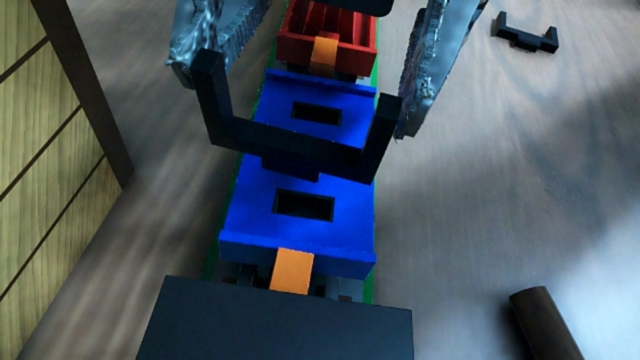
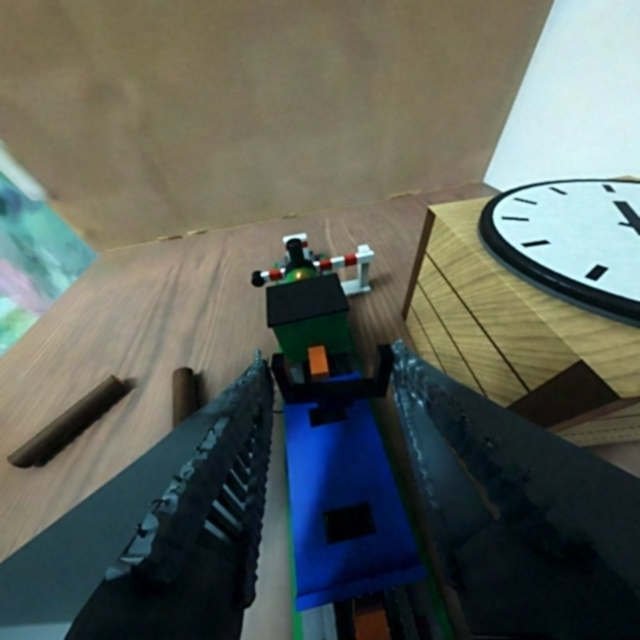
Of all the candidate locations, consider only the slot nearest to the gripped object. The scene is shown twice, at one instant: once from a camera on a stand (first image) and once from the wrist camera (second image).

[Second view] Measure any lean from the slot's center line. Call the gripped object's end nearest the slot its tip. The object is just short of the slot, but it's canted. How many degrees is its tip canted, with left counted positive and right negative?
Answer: +3°
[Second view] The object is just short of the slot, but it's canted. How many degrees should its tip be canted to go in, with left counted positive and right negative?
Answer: -3°
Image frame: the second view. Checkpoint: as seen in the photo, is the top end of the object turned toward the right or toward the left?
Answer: right
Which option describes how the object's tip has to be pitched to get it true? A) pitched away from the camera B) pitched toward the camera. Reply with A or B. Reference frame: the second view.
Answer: A
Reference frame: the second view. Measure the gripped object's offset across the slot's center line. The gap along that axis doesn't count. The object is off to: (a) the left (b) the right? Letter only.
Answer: b
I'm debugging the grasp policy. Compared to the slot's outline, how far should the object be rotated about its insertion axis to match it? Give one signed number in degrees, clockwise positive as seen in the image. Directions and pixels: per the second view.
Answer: -8°
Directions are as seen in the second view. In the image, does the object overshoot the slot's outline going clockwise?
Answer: Yes.
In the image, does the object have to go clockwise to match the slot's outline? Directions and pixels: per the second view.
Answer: No.
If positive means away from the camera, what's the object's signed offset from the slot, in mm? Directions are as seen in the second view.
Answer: -1.3 mm
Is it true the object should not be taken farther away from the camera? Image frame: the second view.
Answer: No
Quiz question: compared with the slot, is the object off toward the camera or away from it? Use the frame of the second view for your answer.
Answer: Toward it
